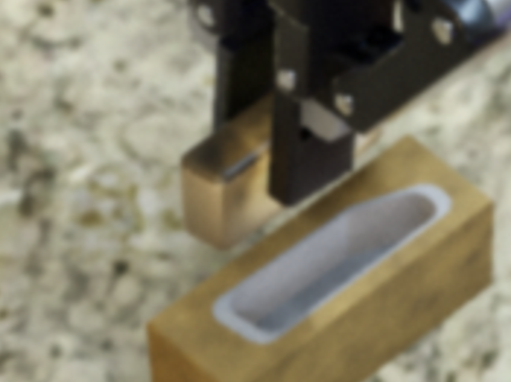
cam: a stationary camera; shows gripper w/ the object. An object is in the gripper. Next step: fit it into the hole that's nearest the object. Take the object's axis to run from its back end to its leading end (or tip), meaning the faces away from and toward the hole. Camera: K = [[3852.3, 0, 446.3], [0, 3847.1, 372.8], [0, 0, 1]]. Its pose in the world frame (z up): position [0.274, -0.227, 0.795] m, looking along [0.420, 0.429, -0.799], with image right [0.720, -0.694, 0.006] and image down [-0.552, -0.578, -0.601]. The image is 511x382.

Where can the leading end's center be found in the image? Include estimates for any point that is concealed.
(284, 183)

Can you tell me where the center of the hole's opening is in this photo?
(333, 255)

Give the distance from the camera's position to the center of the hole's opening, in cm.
89.3 cm

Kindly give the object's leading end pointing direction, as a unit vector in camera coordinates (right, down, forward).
[0.00, 0.59, 0.80]

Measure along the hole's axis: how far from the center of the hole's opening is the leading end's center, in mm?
1.9 mm

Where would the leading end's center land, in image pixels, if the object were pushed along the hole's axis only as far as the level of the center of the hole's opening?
(284, 188)

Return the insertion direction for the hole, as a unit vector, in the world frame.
[0.00, 0.00, -1.00]

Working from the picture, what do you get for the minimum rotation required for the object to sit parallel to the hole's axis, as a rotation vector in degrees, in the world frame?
[0, 1, 0]

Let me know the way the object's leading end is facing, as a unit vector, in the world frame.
[0.01, 0.00, -1.00]

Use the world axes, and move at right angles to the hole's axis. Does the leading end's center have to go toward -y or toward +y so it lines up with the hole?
-y

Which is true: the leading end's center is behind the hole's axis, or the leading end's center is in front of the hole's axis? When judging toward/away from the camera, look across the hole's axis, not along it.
behind

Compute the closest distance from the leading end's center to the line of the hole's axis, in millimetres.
23.4 mm
